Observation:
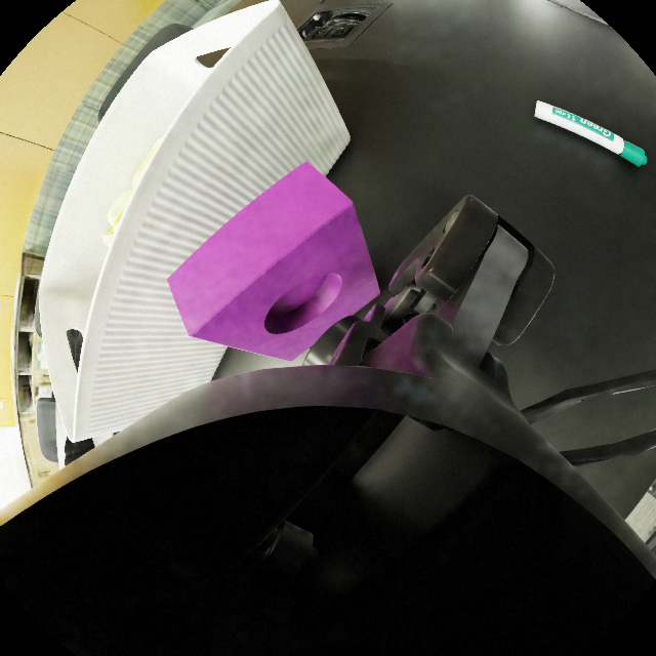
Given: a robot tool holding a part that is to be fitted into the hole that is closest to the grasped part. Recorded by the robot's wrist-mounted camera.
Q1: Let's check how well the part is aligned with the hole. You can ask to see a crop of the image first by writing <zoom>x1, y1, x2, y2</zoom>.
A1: <zoom>240, 190, 430, 380</zoom>
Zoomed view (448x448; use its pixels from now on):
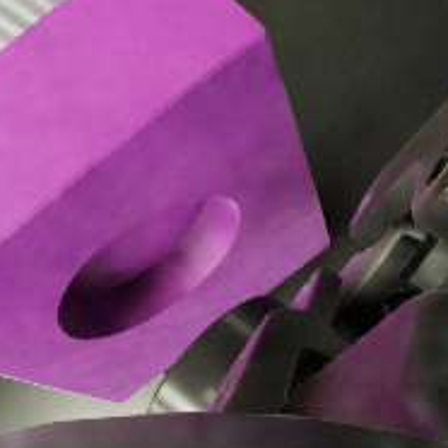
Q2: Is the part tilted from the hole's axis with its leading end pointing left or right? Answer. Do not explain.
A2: left
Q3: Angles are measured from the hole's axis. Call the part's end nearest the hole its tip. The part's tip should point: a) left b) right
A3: b
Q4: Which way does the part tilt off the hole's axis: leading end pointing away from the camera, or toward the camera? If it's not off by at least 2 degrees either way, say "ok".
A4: away
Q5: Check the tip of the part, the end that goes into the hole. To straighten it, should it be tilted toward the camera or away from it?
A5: Toward the camera
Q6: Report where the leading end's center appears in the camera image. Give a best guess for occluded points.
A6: (214, 376)
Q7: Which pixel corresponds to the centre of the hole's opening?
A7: (152, 272)
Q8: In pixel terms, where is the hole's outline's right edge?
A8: (239, 211)
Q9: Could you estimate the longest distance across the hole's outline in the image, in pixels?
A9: 215 px
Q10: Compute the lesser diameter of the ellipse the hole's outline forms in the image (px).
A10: 89 px
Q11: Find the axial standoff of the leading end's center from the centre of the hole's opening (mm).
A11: 29.9 mm
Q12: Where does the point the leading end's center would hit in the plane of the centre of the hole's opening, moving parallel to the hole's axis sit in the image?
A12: (147, 279)
